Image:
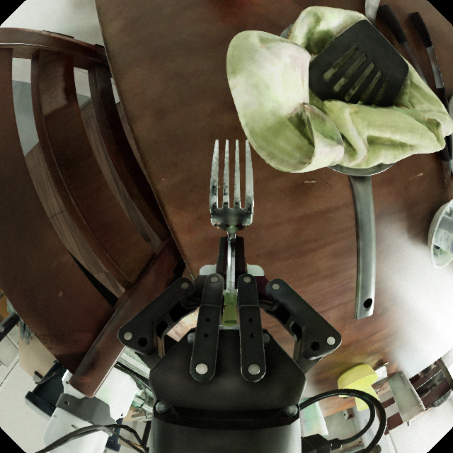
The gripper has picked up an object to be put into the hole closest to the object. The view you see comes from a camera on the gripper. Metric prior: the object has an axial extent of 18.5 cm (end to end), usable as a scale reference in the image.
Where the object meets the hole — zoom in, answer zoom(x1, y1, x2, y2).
zoom(180, 250, 280, 350)
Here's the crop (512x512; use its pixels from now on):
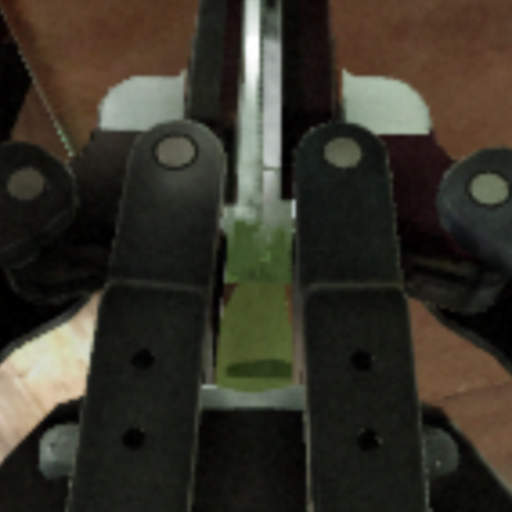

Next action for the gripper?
Tilt the object's rear end 21.9° to the far side, pivoting on its leading end. Move the object 3.9 mm right and 1.9 mm to the near side. Then guide it straight in.
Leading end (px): x=257, y=280
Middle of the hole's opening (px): x=270, y=368
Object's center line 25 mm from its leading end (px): x=258, y=229
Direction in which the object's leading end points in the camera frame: [0.01, 0.74, 0.68]
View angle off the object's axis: 26.1°
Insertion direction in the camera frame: [-0.02, 0.94, 0.35]
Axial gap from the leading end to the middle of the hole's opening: 27.8 mm
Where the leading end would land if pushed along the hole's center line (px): x=254, y=362
